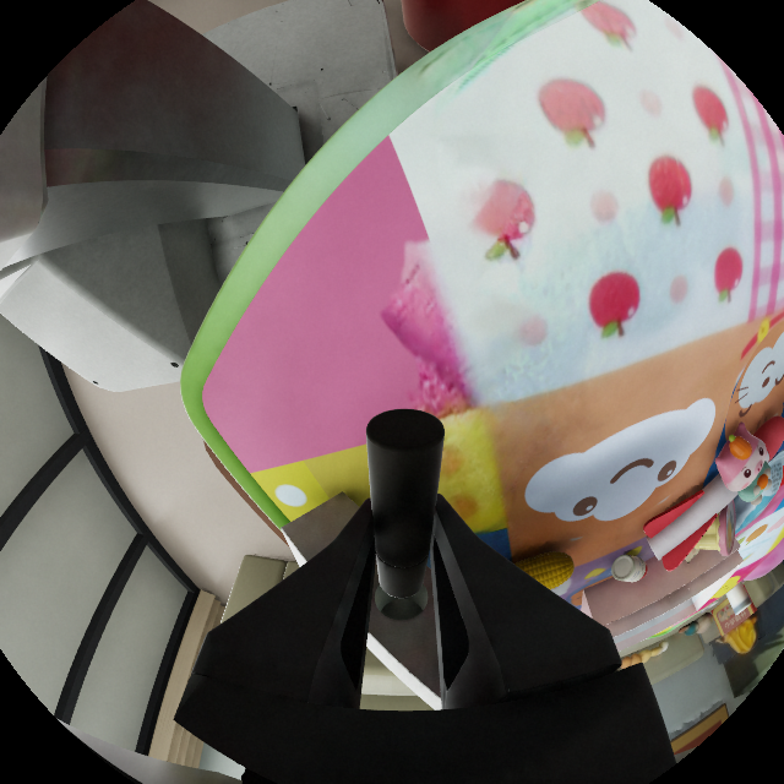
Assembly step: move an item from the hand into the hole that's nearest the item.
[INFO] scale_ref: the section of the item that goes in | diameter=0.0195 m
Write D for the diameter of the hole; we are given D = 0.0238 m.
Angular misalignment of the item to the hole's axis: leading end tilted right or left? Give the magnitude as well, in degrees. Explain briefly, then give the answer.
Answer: Leading end at (401, 580)
50 mm back along its center line: (403, 495)
If it were straight, that would be at (399, 506)
The difference has a component of 5.1 px right
At about 3.37 px/mm, that's 5.1 / 3.37 = 1.5 mm
Its back end leans asin(1.5 / 50) = 2° that way, so its leading end points left
=> Left, 2°
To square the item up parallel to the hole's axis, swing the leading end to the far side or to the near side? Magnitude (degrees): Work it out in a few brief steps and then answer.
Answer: If it were straight, the item would be seen about 26° from end-on
It's seen about 31° from end-on
Its back end leans 31 - 26 = 5° to the far side, so its leading end points to the near side
=> Far side, 5°
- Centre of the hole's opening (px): (401, 596)
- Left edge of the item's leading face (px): (379, 580)
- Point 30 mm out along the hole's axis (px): (400, 566)
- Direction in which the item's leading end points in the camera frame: [0.00, 0.90, 0.43]
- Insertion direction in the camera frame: [0.03, 0.86, 0.51]
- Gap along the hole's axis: 17.2 mm
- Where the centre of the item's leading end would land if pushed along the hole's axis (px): (401, 596)
